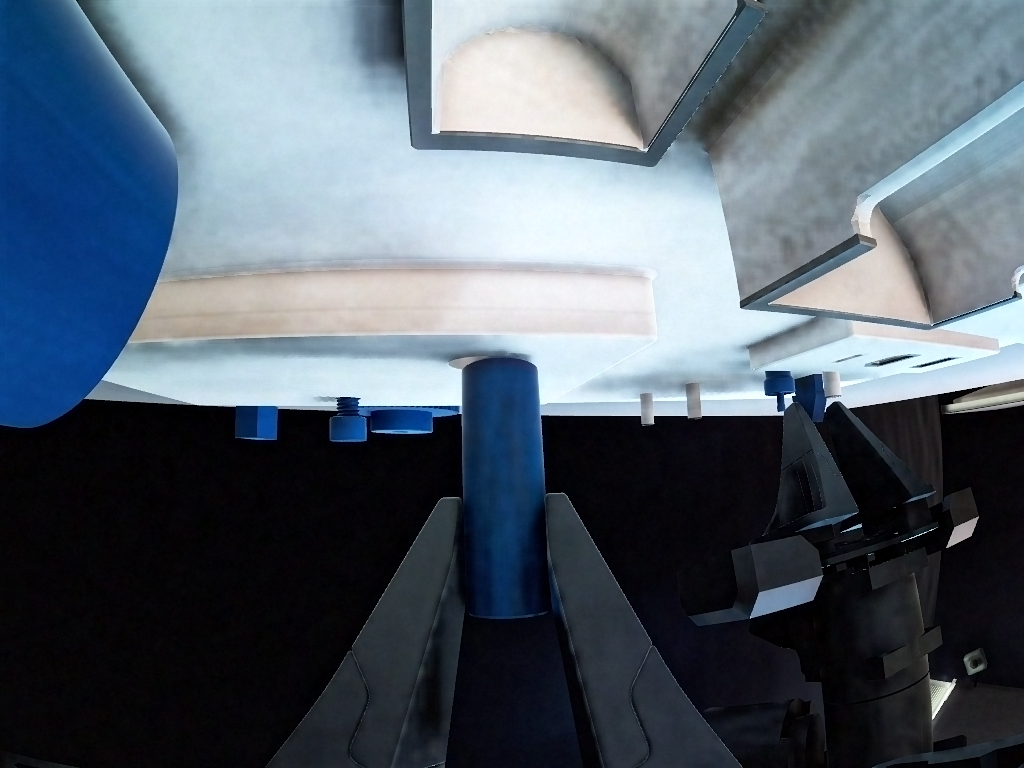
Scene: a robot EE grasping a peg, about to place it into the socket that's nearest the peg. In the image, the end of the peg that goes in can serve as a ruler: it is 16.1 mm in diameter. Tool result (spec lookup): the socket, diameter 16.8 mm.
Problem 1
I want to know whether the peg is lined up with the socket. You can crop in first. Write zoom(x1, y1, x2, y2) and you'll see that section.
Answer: zoom(300, 320, 700, 720)
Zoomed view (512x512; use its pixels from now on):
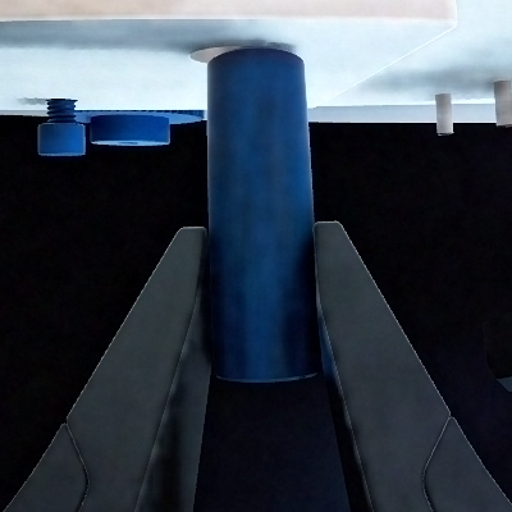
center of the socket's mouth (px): [238, 56]
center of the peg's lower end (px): [255, 64]
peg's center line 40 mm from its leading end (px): [264, 314]
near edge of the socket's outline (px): [237, 46]
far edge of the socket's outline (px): [239, 65]
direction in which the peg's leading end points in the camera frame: [-0.04, -0.94, 0.34]
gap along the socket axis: 0.24 cm
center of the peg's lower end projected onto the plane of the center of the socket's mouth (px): [255, 50]
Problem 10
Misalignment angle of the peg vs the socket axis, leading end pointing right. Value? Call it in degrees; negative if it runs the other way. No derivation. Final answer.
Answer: 0
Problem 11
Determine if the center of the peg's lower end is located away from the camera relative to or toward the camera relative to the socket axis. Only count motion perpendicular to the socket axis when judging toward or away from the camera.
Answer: toward
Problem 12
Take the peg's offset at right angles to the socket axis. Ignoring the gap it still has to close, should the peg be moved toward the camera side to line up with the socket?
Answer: No
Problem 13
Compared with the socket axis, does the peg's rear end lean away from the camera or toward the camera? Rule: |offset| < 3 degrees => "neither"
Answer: toward
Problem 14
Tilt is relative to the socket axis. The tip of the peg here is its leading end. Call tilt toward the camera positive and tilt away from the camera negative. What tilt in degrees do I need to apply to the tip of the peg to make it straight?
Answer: +11°
